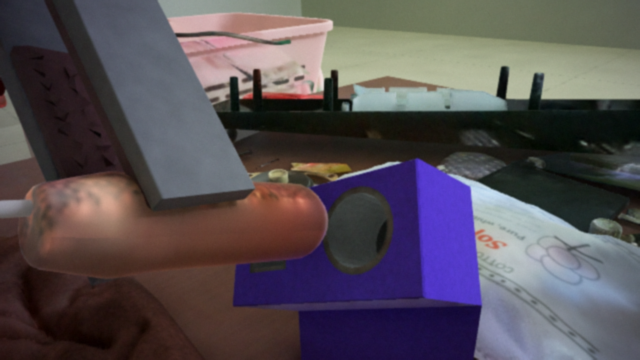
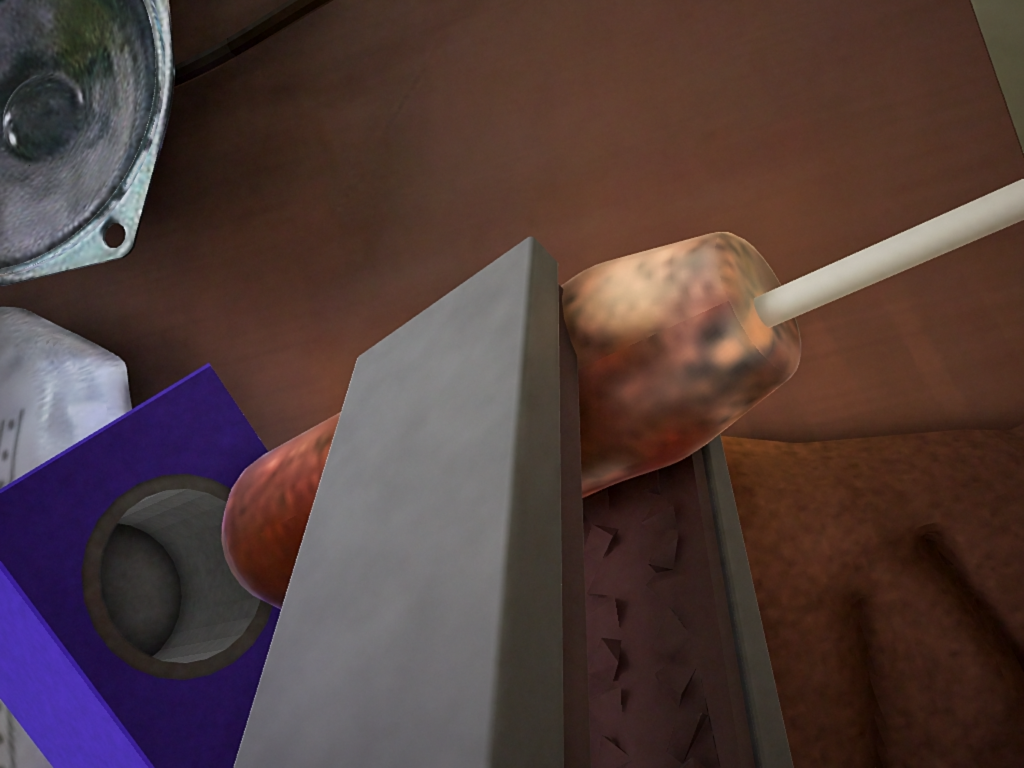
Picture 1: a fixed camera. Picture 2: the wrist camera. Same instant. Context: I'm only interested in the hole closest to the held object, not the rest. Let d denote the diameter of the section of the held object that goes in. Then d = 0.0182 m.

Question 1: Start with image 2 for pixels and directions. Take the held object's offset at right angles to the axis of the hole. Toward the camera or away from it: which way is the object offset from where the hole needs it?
Away
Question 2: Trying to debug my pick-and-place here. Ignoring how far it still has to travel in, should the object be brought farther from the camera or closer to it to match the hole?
Closer
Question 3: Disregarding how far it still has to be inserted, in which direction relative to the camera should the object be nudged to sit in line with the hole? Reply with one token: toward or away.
toward
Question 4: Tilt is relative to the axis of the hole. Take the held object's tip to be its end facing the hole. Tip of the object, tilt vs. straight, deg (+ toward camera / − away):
11°
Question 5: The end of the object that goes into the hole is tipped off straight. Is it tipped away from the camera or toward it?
toward
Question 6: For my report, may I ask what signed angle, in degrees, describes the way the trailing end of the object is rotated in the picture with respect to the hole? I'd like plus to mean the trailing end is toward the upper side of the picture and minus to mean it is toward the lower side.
+6°
